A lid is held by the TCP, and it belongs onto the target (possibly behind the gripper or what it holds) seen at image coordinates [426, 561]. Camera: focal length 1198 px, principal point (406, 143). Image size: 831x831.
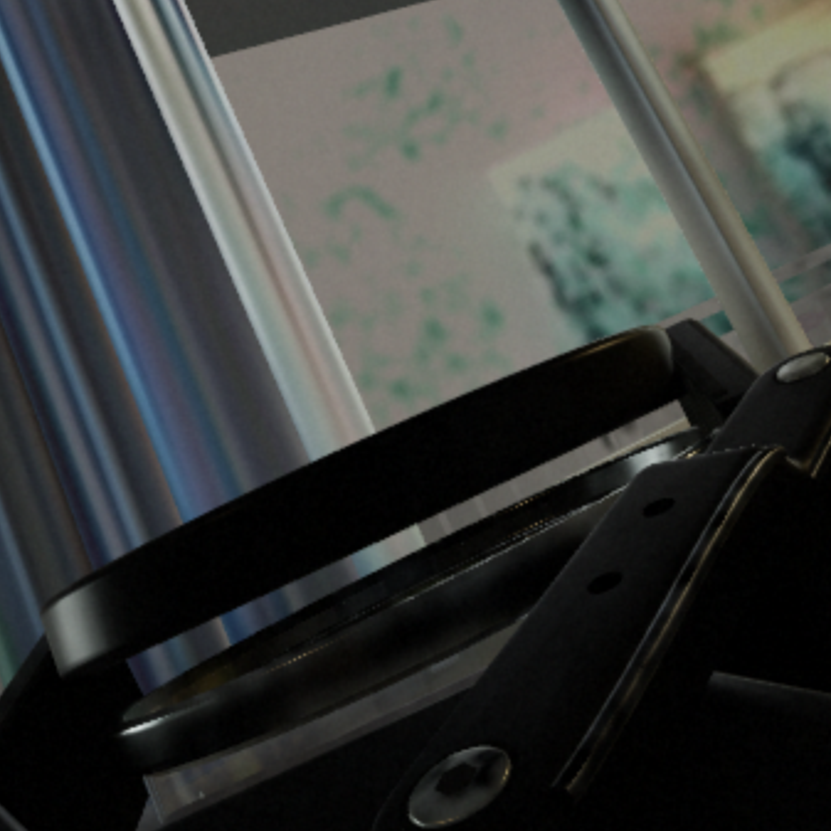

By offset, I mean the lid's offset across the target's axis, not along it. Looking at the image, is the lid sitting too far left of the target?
Yes

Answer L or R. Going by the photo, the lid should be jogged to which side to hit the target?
R
